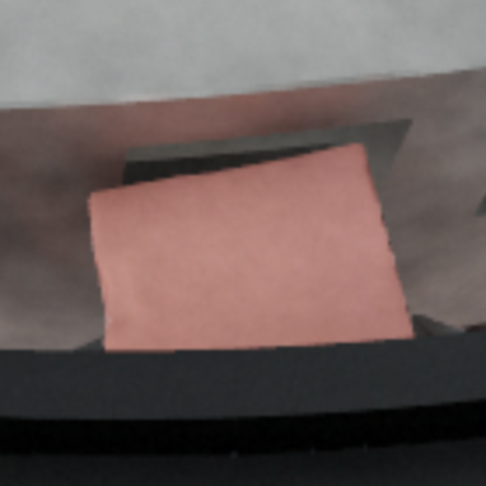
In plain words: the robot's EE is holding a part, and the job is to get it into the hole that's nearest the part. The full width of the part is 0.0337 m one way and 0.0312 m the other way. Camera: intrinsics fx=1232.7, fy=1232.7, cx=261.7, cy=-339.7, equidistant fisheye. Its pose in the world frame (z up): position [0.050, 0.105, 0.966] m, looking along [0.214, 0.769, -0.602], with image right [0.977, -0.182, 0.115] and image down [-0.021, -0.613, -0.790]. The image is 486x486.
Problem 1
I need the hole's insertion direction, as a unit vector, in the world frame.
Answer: [-0.01, 1.00, 0.00]
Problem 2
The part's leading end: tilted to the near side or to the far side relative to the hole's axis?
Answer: far side
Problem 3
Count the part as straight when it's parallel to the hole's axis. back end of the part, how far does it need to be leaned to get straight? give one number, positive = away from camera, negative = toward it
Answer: +3°
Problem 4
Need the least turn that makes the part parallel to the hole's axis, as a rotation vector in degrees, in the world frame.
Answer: [2, 0, 1]
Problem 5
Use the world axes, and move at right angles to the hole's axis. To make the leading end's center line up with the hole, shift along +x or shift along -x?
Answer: +x
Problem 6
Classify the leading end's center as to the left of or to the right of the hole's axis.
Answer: left
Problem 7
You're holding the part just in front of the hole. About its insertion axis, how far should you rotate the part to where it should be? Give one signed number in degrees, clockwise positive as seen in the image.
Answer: +13°
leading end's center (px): (237, 222)
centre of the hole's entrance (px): (255, 196)
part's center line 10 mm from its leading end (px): (250, 289)
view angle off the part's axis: 62°
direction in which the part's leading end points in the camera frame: [-0.17, -0.58, 0.80]
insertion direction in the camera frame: [-0.19, -0.61, 0.77]
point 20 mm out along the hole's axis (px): (286, 333)
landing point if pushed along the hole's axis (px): (232, 200)
